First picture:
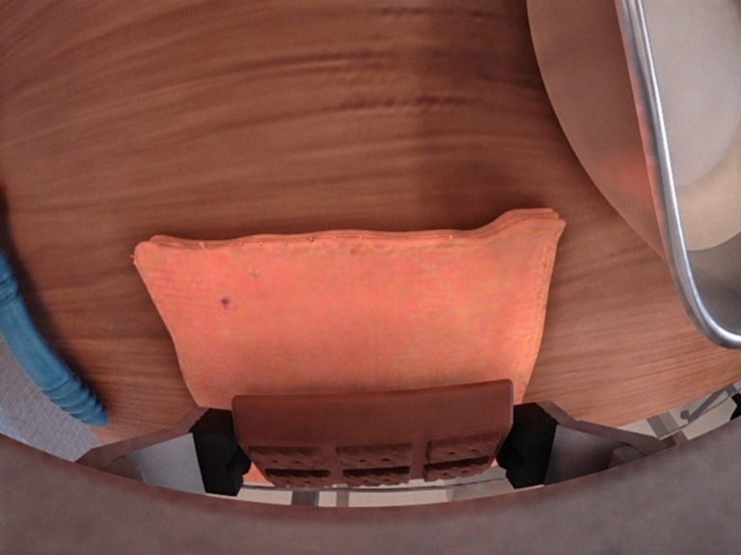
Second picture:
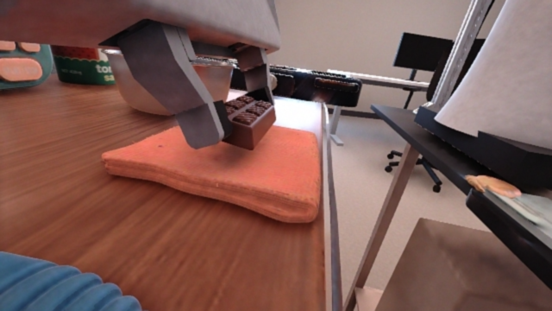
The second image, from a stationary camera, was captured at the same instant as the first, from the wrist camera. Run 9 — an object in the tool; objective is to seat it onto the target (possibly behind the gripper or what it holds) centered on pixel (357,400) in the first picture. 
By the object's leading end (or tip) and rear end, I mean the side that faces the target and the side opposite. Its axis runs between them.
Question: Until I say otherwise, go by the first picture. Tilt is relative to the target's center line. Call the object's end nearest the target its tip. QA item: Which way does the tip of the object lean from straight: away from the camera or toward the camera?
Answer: The tip leans 8° toward the camera.
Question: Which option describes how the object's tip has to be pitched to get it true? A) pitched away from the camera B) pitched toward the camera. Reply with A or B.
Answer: A
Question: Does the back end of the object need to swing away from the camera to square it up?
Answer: No
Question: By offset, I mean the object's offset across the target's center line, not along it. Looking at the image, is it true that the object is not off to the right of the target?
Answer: No
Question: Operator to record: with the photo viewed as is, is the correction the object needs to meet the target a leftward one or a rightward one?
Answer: Leftward
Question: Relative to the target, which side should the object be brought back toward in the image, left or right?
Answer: Left
